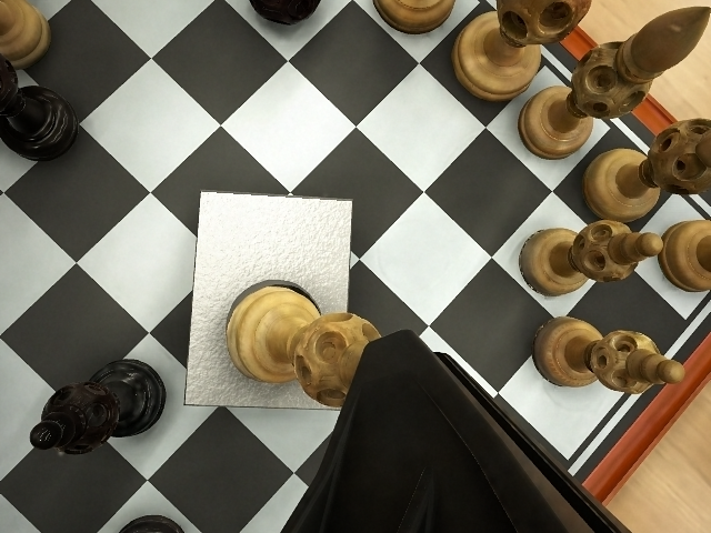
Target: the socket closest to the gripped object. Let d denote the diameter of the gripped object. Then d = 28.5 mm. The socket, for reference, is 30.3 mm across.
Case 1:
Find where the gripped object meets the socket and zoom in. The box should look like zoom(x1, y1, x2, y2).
zoom(130, 180, 440, 490)
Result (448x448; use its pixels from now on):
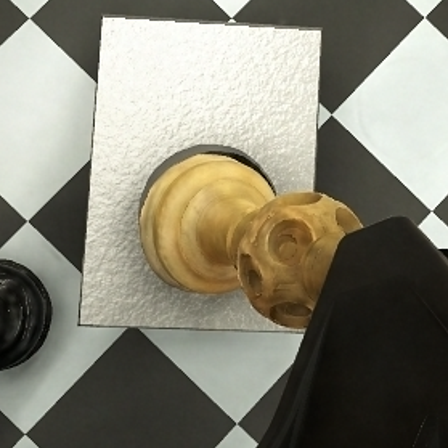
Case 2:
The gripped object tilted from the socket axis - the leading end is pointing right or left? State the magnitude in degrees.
Left, 26 degrees
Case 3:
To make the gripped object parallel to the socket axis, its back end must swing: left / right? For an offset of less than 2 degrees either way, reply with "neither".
Left
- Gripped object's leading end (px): (204, 222)
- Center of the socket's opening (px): (208, 213)
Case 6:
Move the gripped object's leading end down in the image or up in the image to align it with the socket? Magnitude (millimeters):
Up, 1.7 mm
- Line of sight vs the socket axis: 4 degrees
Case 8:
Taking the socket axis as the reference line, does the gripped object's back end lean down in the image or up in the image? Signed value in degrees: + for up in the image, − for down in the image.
-5
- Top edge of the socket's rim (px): (209, 143)
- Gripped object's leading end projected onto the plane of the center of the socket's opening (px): (207, 221)
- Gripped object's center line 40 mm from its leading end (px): (298, 252)
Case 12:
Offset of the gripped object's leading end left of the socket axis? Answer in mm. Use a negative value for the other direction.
0.3
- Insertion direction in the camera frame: [-0.09, 0.09, 0.99]
